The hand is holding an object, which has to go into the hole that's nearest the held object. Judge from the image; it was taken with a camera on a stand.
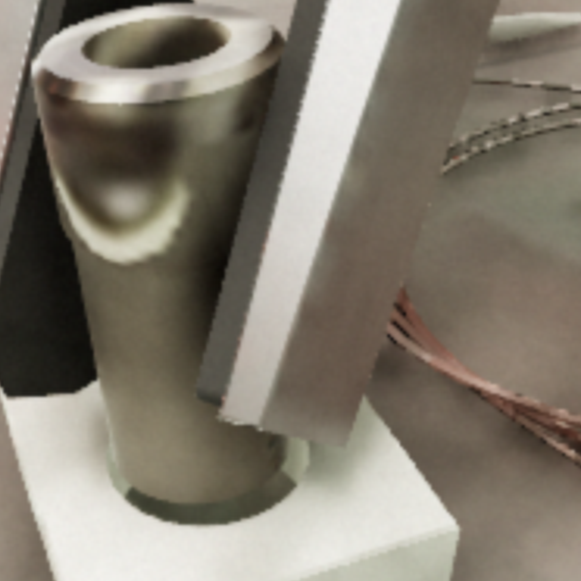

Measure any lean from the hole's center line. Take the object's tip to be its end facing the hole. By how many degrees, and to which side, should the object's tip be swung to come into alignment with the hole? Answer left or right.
2 degrees, left

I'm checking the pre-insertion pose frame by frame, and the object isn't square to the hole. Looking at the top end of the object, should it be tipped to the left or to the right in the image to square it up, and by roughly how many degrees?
To the right, about 2°

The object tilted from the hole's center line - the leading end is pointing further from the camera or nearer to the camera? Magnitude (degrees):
Nearer, 4 degrees

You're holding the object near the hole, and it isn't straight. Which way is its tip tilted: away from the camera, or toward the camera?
toward

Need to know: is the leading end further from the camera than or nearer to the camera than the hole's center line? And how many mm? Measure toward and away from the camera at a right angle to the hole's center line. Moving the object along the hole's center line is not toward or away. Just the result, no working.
Further, 0.1 mm

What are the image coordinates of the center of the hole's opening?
(207, 451)

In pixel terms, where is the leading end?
(202, 443)

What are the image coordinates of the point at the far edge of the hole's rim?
(201, 386)

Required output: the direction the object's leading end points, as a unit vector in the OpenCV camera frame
[0.08, 0.73, 0.68]

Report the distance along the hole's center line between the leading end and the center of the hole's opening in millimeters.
1.3 mm

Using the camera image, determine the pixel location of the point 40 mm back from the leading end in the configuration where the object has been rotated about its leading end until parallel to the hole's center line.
(174, 101)

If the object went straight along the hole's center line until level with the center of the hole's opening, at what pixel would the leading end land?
(203, 451)
